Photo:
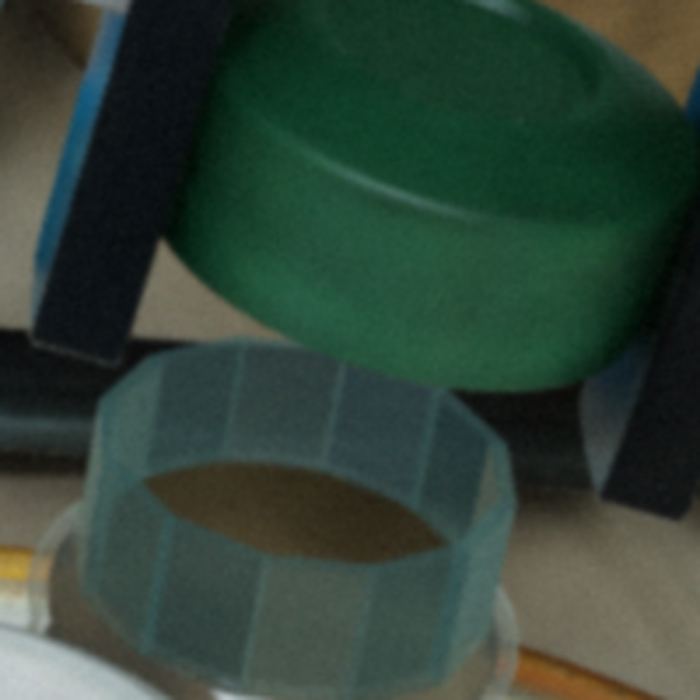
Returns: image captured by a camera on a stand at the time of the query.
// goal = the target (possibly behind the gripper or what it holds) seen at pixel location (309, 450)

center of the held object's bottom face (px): (392, 251)
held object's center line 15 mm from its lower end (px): (448, 84)
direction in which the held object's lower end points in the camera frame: [-0.29, 0.80, 0.52]
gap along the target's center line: 21.3 mm
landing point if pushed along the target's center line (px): (345, 476)
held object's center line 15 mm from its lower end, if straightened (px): (428, 83)
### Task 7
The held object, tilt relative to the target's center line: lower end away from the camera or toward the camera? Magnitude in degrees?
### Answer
toward, 3°
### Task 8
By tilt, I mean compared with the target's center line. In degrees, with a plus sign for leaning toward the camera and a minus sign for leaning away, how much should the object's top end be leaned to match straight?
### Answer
+3°
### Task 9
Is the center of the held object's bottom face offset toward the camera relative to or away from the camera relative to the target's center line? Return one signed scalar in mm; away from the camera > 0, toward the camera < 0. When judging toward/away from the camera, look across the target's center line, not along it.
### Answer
-2.7
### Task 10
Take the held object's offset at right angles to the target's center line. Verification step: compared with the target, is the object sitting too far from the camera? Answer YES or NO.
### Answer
NO
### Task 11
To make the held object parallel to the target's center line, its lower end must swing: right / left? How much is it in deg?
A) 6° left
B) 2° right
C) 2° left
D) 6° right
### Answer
D
